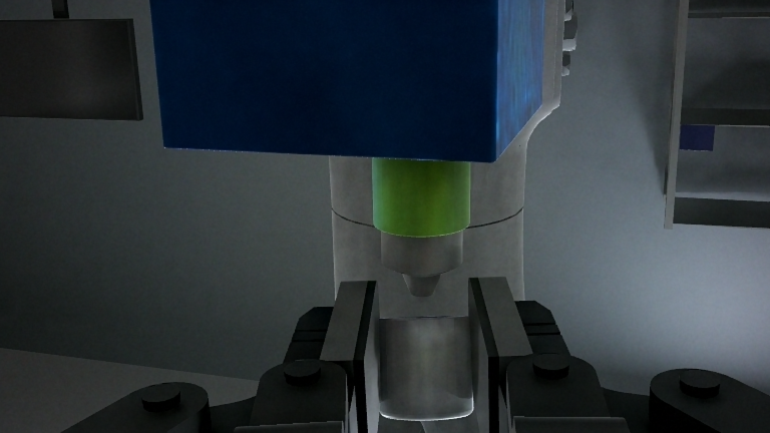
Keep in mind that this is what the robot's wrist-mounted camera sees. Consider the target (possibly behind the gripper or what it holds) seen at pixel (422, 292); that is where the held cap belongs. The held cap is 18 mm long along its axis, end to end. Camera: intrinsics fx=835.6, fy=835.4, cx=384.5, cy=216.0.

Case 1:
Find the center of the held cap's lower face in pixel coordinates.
(423, 317)

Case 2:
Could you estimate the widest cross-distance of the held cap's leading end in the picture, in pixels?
93 px

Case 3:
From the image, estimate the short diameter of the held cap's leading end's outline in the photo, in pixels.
2 px

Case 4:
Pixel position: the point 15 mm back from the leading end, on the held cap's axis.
(425, 396)

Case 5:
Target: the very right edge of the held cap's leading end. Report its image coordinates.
(470, 315)

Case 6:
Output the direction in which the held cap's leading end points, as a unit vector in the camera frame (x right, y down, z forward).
[-0.03, -0.99, 0.10]

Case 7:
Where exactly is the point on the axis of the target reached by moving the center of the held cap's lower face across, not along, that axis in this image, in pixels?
(422, 317)

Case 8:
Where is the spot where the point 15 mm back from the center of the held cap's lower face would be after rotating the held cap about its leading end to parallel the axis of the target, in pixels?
(424, 387)

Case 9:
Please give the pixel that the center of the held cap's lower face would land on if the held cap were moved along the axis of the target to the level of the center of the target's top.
(423, 292)

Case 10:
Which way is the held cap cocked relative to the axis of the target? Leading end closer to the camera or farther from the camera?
farther

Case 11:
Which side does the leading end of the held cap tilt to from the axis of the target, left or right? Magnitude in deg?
left, 1°

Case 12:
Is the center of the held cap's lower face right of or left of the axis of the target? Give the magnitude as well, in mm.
right, 0.2 mm
